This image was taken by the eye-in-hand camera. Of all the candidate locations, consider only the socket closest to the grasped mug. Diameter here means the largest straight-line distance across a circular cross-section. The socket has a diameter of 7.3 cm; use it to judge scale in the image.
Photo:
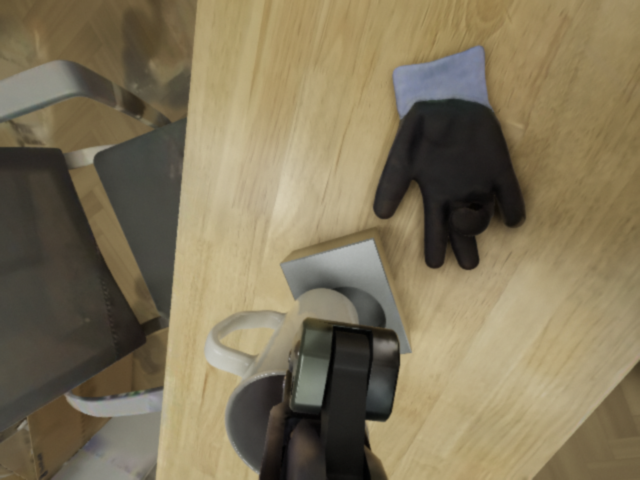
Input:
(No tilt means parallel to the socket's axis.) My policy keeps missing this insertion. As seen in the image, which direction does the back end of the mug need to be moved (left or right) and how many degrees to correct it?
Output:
Left, 4.5 degrees

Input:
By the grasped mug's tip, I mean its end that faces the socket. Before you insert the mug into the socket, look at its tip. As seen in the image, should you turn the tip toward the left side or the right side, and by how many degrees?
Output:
The right side, 4.5 degrees

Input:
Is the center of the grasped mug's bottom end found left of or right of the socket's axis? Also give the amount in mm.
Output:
Left, 23.9 mm

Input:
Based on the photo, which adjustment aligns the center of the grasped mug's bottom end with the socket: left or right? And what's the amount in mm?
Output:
Right, 23.9 mm

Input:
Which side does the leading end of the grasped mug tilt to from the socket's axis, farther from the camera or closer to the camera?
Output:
Farther

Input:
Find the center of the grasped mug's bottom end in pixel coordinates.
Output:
(324, 319)

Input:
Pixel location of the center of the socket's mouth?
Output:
(349, 318)

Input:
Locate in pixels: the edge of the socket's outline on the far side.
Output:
(339, 346)

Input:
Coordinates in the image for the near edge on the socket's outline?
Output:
(360, 289)

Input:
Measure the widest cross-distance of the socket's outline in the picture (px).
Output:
72 px

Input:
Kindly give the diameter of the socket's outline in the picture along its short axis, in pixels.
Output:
60 px

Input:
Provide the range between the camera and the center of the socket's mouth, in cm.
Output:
29.7 cm

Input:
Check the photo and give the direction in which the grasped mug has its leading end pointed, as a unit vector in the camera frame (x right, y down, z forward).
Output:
[0.15, -0.24, 0.96]

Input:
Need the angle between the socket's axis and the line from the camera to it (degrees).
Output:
34.0°

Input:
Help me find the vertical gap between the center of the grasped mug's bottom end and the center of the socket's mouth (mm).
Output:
10.9 mm

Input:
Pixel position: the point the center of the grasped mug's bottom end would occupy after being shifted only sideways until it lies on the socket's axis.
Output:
(347, 325)

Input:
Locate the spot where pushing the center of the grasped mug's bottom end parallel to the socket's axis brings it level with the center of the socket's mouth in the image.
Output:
(326, 313)
